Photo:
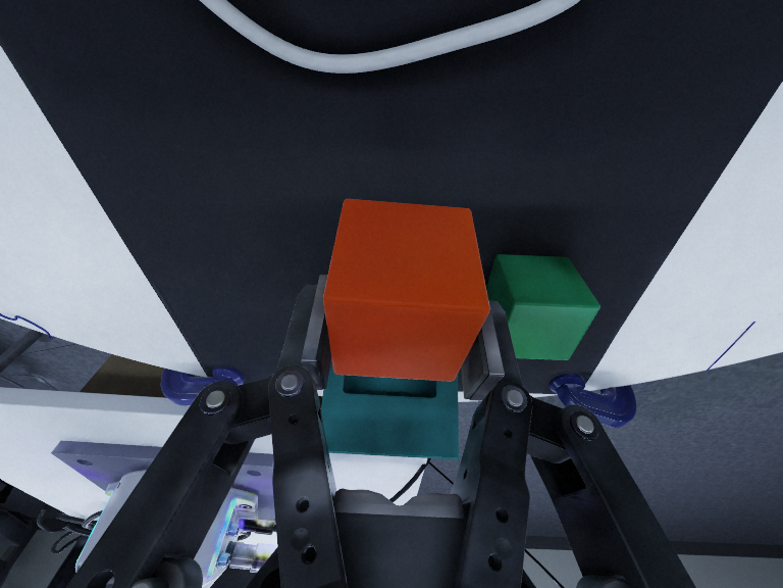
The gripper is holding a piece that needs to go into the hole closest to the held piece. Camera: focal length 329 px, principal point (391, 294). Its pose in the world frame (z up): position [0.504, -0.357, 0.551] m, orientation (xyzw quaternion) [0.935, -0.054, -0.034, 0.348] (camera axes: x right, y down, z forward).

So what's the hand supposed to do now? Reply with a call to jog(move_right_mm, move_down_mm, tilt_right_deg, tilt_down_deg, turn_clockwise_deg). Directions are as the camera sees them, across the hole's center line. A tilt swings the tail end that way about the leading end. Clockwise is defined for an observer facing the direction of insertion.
jog(-0.4, 3.1, -2, 21, 0)
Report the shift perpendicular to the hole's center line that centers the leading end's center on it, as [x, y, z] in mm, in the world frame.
[-0.5, -1.5, 2.7]
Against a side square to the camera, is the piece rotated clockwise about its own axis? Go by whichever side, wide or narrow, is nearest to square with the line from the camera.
no
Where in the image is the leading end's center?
(395, 328)
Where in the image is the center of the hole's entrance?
(392, 348)
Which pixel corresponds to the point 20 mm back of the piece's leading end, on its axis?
(400, 300)
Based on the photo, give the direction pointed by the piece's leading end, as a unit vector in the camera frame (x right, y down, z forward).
[-0.07, 0.63, 0.77]
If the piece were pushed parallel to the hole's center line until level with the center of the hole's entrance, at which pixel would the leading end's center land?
(392, 342)
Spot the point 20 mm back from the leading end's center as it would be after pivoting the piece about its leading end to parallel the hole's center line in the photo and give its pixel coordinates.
(398, 317)
